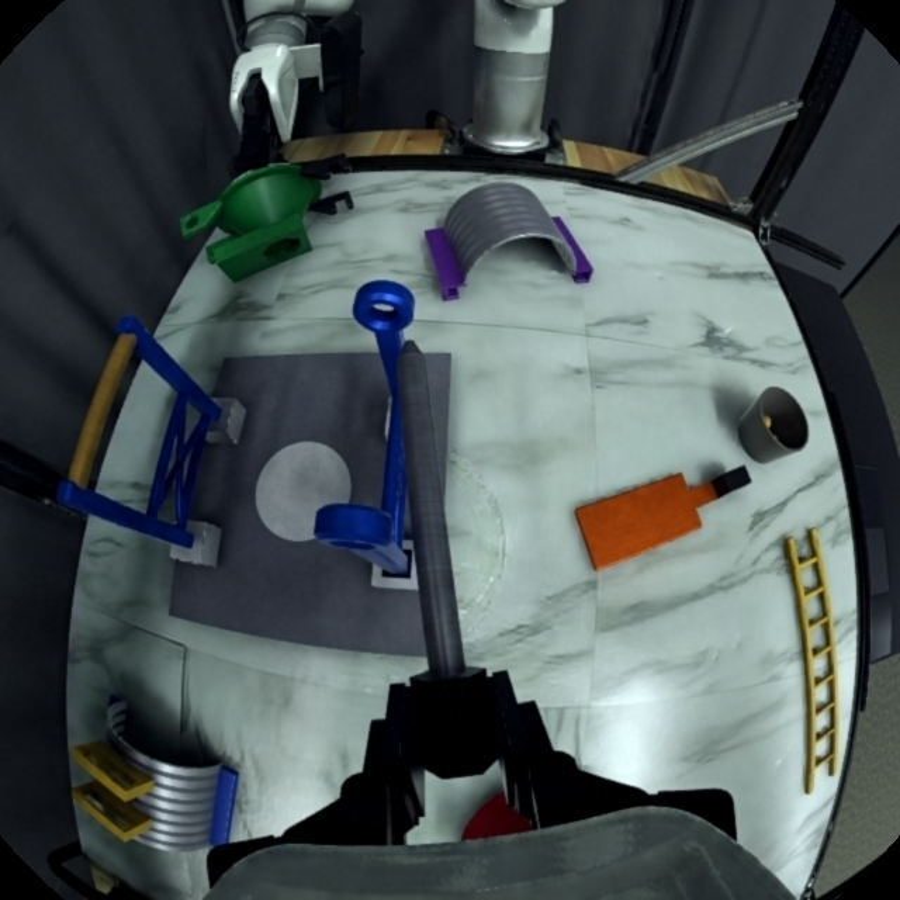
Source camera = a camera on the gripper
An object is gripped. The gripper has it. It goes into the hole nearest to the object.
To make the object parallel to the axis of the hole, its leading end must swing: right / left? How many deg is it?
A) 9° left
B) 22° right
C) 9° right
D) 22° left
C
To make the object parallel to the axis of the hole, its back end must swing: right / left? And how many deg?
left, 9°
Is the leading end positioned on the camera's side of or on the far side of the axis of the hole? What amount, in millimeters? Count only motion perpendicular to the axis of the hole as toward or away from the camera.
camera's side, 8.1 mm
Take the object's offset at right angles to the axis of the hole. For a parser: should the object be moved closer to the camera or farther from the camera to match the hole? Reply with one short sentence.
It should be moved farther from the camera.
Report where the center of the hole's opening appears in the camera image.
[382, 317]
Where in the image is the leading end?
[409, 342]
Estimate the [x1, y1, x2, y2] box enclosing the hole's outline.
[364, 305, 400, 328]
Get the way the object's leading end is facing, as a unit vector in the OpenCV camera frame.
[-0.13, -0.93, 0.35]
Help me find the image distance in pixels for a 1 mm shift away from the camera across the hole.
1.4
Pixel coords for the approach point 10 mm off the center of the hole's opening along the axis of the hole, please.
[379, 334]
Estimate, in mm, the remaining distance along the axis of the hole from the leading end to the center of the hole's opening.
18.1 mm
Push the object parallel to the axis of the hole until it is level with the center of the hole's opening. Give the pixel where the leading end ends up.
[413, 309]
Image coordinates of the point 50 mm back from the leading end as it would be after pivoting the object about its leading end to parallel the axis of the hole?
[397, 456]
